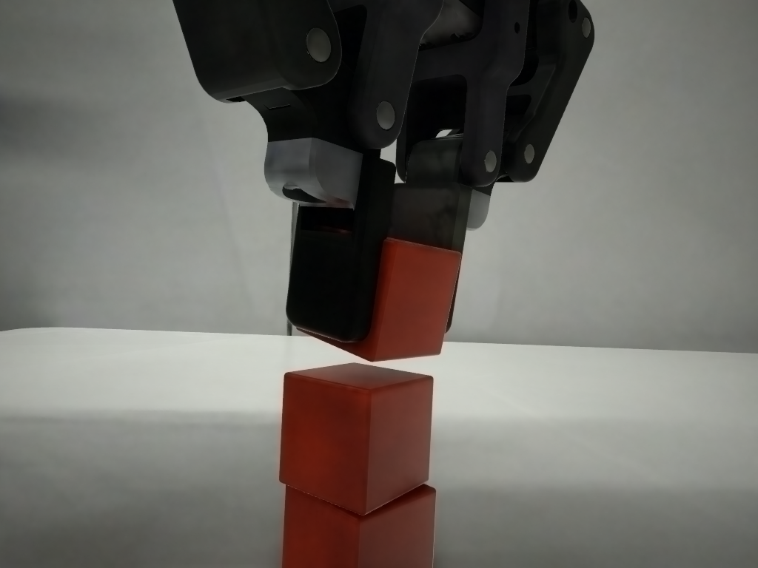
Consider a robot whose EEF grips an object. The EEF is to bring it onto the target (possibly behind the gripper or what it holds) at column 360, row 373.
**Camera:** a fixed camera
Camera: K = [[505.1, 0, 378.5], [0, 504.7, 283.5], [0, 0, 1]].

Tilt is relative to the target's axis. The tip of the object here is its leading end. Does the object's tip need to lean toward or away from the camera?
It needs to lean toward the camera.
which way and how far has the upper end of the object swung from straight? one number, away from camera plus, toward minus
-6°
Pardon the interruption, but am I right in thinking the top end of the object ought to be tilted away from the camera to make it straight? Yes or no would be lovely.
Yes
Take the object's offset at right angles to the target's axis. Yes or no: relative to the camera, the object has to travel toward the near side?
Yes
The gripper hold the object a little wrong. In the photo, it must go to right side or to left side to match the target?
Left side
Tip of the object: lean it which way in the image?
Right
